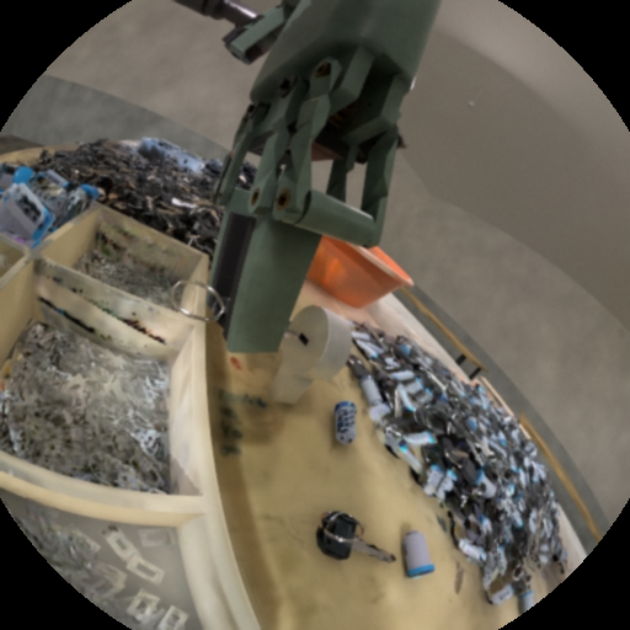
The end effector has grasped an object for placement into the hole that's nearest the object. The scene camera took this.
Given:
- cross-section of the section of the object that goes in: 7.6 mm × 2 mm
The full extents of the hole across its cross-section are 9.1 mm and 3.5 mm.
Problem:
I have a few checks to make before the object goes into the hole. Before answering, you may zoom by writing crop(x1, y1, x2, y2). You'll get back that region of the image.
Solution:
crop(220, 270, 350, 400)
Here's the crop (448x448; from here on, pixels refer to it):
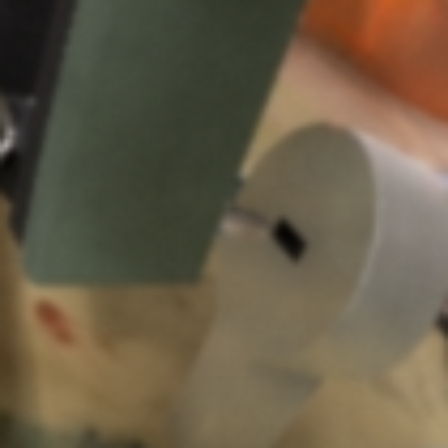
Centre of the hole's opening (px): (288, 239)
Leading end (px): (270, 230)
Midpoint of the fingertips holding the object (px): (60, 175)
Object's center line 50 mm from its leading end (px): (14, 150)
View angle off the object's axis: 44.8°
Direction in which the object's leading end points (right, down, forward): [0.63, 0.27, 0.73]
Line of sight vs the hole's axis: 54.3°
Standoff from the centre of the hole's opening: 3.1 mm
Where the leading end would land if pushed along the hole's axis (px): (284, 235)
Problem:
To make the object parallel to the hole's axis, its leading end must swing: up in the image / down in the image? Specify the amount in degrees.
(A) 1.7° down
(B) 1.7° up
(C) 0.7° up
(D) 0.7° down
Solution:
A
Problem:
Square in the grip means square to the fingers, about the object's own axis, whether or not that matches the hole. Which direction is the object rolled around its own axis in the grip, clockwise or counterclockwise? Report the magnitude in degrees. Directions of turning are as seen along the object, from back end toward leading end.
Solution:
Can't tell exactly from this view: probably between 32.0° clockwise and 6.0° counterclockwise. A closer look or another angle would help.
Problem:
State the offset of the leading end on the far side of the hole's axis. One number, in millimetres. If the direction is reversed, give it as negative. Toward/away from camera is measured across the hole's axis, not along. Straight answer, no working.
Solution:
+1.5
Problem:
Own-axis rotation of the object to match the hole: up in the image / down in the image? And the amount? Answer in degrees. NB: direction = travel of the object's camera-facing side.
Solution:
Can't tell exactly from this view: probably between 26.0° up and 12.0° down. A closer look or another angle would help.
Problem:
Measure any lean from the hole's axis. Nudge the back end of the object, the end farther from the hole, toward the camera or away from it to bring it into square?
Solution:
Away from it
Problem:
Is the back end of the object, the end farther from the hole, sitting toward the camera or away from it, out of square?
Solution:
Toward the camera
